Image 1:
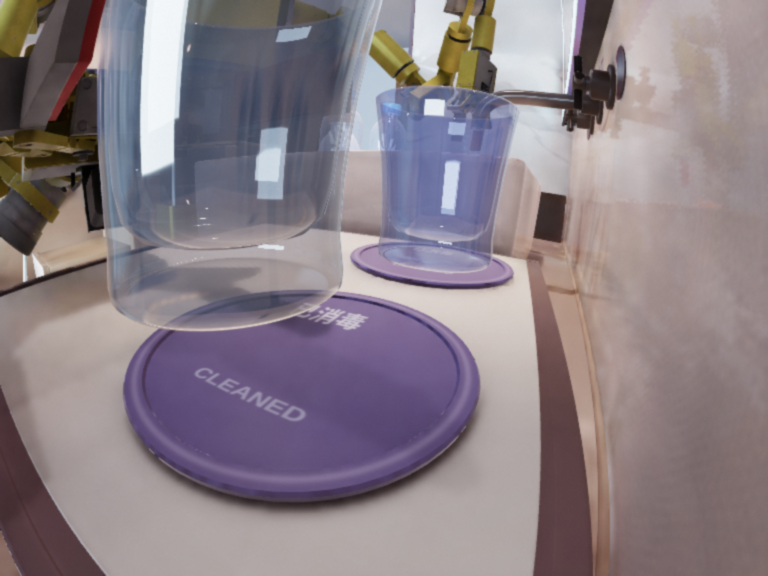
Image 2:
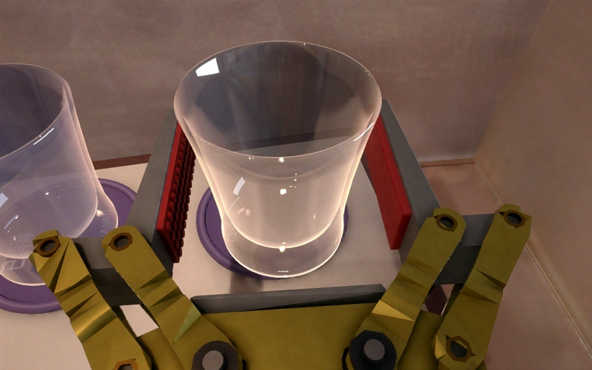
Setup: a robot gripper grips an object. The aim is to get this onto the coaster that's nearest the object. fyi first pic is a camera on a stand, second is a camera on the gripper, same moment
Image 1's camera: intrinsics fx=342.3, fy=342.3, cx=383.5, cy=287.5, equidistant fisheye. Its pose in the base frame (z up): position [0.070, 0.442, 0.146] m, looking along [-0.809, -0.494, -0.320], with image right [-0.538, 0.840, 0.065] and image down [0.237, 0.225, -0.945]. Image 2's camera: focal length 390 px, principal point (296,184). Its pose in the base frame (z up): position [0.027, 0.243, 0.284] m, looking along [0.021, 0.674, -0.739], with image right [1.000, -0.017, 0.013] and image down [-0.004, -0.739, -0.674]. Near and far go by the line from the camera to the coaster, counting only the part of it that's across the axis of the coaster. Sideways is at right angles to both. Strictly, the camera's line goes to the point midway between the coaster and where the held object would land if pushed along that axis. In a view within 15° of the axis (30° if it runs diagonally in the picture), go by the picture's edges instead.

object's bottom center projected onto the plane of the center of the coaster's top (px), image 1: (231,332)
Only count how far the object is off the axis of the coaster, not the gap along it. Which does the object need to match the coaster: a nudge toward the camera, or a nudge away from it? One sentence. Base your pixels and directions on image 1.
It needs a nudge toward the camera.
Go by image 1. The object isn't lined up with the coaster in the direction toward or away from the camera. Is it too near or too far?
Too far
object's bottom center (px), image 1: (226,283)
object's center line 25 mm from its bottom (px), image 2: (281,194)
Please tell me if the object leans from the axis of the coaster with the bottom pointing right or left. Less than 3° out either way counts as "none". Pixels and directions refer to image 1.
none
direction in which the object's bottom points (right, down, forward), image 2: [-0.01, 0.67, 0.74]
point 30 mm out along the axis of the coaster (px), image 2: (270,176)
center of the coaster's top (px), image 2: (272,211)
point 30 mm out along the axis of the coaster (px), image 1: (296,230)
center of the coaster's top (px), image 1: (299,350)
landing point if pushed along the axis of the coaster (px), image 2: (283,241)
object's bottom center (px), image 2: (282,225)
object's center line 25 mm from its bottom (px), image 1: (223,187)
